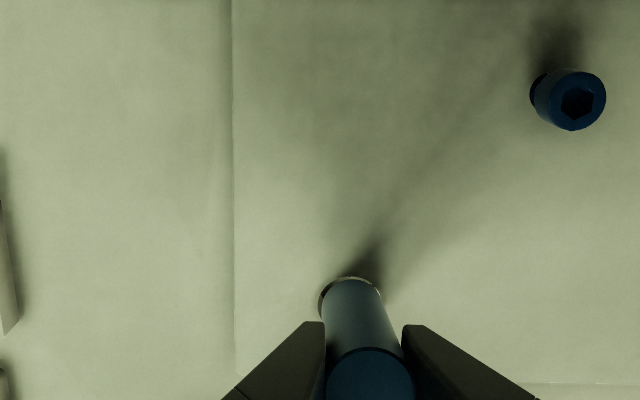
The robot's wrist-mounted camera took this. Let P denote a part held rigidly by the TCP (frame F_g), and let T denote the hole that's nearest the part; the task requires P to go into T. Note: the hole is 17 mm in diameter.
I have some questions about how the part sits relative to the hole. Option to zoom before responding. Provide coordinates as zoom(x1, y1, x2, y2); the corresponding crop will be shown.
zoom(230, 170, 460, 400)
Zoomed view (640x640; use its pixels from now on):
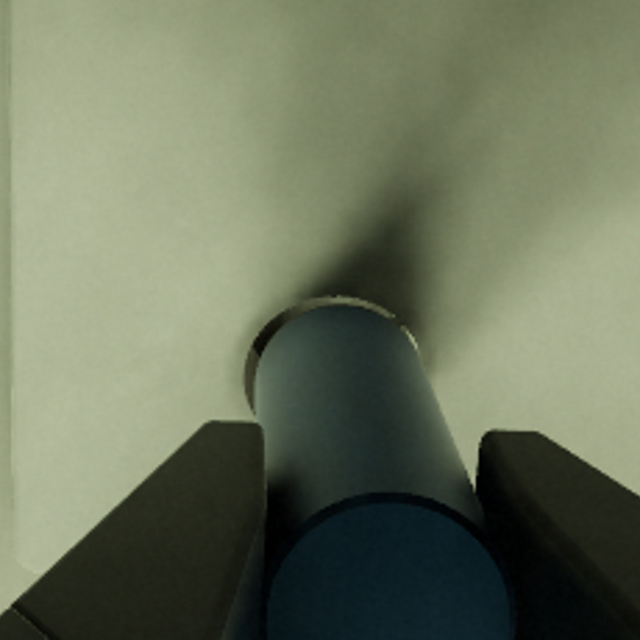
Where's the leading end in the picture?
[339, 386]
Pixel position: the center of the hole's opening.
[333, 376]
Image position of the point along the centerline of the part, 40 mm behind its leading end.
[375, 559]
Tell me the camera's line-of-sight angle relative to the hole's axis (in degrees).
31°
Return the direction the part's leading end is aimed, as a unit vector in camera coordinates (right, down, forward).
[0.00, -0.09, 1.00]
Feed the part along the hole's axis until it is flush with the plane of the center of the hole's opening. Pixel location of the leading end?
[335, 359]
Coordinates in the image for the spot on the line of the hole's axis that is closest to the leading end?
[337, 404]
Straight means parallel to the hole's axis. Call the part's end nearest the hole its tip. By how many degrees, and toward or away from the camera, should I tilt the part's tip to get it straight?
14 degrees, toward the camera.
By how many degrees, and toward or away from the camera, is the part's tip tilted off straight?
14 degrees, away from the camera.
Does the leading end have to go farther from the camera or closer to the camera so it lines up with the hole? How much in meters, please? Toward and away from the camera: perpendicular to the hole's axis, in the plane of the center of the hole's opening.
farther, 0.0019 m
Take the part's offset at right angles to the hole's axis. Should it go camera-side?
No.
